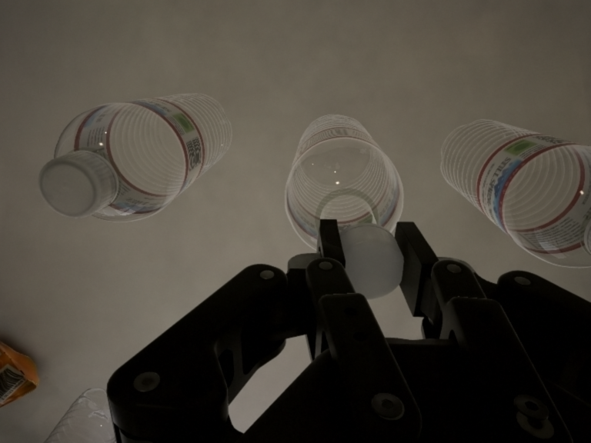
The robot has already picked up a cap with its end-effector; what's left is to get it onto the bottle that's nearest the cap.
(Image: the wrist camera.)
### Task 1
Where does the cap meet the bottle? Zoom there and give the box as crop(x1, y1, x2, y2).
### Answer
crop(260, 140, 440, 320)
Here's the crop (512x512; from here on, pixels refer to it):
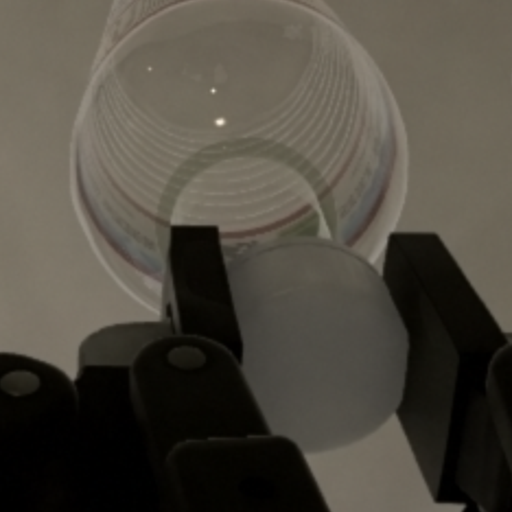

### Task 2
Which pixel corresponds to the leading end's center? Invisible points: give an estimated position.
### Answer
[295, 322]

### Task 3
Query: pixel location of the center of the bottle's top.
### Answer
[246, 227]

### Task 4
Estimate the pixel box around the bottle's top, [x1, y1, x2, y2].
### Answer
[154, 140, 338, 311]

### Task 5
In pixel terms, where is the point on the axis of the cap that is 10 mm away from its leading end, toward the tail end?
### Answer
[306, 356]

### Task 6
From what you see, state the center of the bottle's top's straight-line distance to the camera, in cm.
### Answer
18.7 cm

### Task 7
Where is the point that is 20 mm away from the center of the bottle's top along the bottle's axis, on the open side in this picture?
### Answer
[254, 274]

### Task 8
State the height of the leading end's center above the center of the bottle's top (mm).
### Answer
21

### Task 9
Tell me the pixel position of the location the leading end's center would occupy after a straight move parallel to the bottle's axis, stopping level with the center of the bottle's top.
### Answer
[282, 270]

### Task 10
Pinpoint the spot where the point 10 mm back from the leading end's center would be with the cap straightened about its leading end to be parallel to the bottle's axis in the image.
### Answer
[302, 352]

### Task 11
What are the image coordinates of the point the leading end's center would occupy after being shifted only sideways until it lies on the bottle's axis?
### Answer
[254, 275]

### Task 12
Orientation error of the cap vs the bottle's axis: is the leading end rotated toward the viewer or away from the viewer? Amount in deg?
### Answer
3.4° toward

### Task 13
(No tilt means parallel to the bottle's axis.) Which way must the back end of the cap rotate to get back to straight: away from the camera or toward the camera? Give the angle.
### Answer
Toward the camera, 3.4°

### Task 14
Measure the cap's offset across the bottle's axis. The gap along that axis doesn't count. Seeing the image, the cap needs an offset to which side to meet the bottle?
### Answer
The left

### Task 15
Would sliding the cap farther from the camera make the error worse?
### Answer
Yes

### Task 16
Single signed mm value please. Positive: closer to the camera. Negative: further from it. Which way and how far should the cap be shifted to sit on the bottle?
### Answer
9

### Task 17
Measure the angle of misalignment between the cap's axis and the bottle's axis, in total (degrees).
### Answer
4.2
